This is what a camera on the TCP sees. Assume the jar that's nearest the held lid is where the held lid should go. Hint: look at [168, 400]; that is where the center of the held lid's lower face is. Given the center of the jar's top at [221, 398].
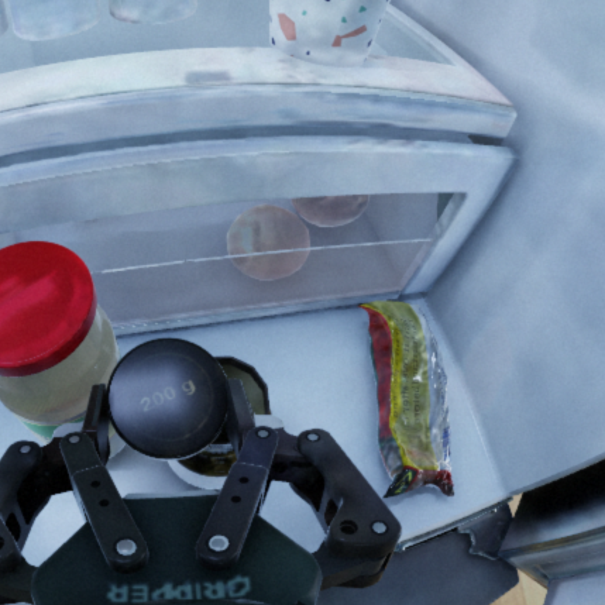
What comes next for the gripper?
Swing the held lid's upper end 10° away from the camera, pivoting on its bottom. Move the held lid 27.1 mm right and 10.9 mm away from the camera. Then guide it straight on.
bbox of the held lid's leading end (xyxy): [108, 344, 228, 460]
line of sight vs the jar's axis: 22°
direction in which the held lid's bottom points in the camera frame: [-0.02, 0.37, 0.93]
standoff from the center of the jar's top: 18.7 mm
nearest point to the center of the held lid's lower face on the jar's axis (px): [224, 384]
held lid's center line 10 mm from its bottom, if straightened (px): [167, 393]
